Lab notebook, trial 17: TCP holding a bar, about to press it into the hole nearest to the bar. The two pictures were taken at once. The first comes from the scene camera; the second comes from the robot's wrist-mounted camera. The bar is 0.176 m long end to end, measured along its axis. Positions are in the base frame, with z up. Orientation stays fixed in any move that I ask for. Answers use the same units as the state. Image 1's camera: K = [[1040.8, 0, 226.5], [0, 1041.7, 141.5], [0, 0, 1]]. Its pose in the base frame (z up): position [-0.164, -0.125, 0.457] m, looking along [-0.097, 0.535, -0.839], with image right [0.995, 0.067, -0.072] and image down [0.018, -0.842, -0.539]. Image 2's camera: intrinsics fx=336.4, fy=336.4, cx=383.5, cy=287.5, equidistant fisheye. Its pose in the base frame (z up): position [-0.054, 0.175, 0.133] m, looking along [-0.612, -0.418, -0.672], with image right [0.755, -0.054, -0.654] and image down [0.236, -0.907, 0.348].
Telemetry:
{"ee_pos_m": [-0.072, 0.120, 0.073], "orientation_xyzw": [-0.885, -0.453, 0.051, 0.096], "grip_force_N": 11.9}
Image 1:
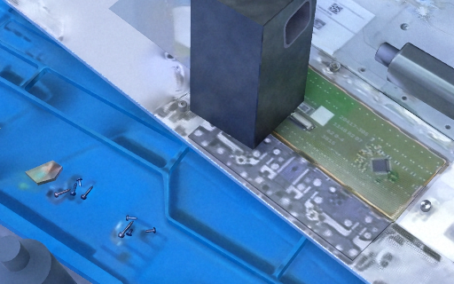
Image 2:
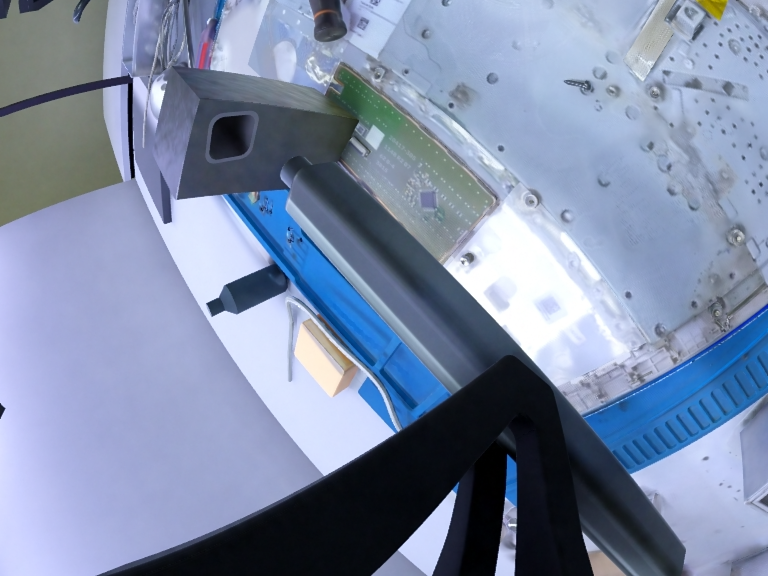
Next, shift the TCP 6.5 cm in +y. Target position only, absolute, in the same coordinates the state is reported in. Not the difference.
[-0.072, 0.185, 0.073]
